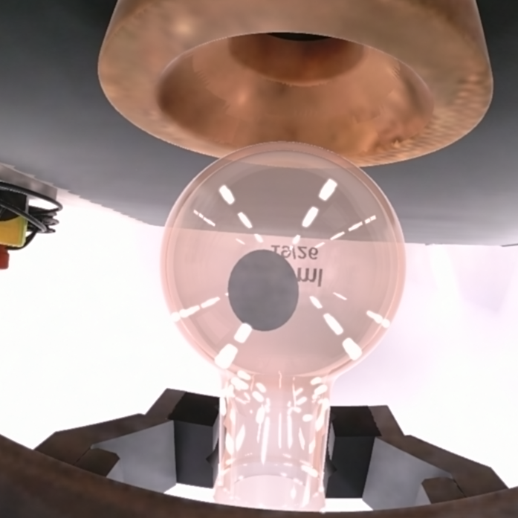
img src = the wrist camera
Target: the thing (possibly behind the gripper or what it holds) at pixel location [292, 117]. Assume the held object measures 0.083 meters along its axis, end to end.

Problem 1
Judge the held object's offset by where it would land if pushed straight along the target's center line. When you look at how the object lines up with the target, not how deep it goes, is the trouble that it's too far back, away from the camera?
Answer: Yes

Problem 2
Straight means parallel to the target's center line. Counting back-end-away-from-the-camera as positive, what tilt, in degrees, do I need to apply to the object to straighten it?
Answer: -2 degrees
